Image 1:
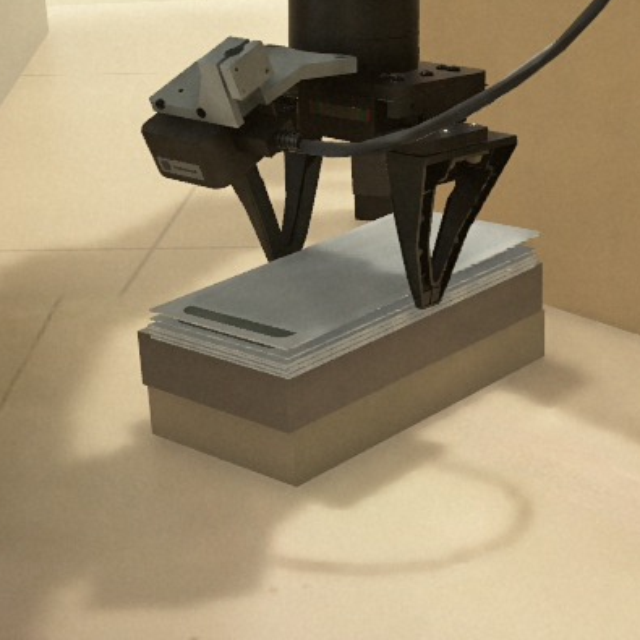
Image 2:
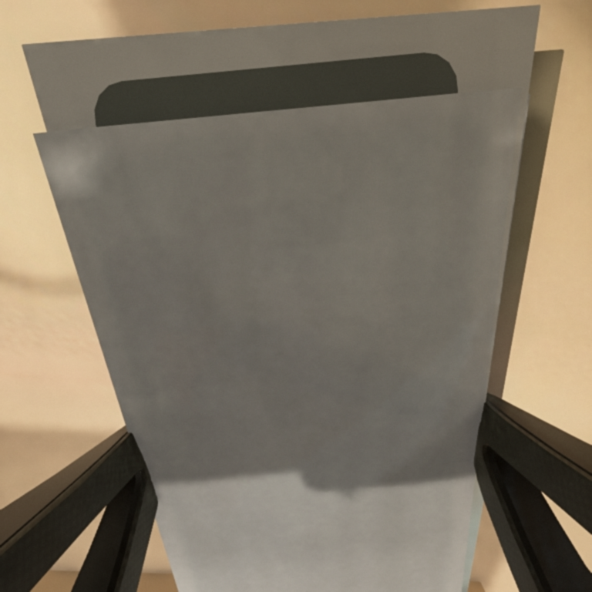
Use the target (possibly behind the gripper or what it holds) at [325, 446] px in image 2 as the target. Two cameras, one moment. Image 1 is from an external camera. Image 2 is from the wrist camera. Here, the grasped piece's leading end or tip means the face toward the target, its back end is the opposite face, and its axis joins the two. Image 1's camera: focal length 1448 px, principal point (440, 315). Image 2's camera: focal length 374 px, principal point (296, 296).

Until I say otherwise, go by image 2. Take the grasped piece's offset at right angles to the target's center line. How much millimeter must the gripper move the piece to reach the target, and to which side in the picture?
3.4 mm to the right
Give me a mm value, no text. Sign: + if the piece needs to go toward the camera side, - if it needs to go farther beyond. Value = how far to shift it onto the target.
-4.3
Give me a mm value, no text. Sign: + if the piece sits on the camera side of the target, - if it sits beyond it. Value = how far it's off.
4.3
